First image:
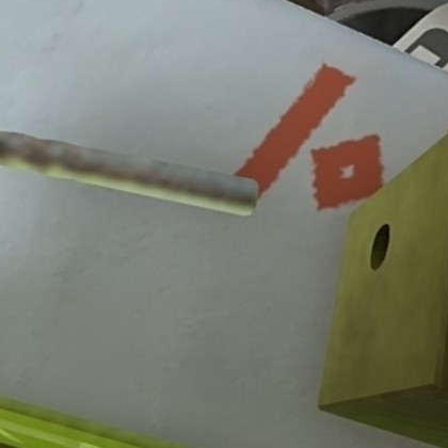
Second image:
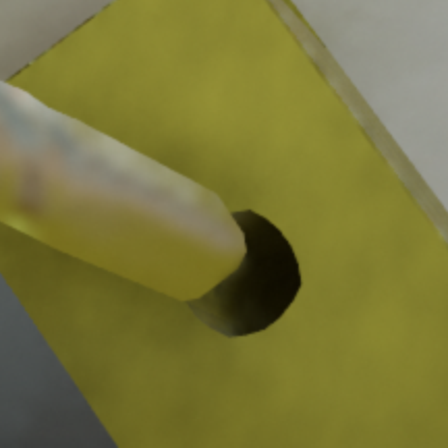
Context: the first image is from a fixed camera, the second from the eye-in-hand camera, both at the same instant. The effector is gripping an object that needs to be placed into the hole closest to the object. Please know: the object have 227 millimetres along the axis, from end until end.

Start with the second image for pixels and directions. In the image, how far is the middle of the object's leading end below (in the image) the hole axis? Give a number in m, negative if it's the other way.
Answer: 0.0011

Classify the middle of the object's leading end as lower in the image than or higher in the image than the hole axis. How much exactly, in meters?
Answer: Lower, 0.0011 m

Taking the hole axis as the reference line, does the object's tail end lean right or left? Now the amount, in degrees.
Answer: Left, 5.0°

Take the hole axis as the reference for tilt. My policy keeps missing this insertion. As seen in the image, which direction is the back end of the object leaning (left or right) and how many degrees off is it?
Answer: Left, 5.0 degrees

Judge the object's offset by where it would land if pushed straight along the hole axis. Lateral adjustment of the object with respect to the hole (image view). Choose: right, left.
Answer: Left

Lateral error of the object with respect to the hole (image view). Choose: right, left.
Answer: Right

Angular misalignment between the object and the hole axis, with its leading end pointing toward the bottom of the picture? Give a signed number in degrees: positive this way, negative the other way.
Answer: 1.2

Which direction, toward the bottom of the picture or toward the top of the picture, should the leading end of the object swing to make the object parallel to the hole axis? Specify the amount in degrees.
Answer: Up, 1.2°
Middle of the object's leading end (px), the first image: (255, 198)
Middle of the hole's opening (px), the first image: (380, 246)
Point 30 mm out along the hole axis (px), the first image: (191, 192)
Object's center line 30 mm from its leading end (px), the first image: (66, 160)
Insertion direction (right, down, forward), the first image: [0.96, 0.27, -0.09]
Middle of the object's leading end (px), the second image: (197, 245)
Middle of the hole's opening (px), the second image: (239, 273)
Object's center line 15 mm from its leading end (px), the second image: (102, 200)
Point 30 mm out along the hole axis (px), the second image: (114, 200)
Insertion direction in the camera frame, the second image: [0.31, 0.34, 0.89]
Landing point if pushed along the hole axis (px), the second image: (273, 289)
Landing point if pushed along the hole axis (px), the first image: (386, 236)

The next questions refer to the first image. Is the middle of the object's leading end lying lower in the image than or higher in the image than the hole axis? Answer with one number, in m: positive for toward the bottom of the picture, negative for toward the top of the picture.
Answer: -0.0018
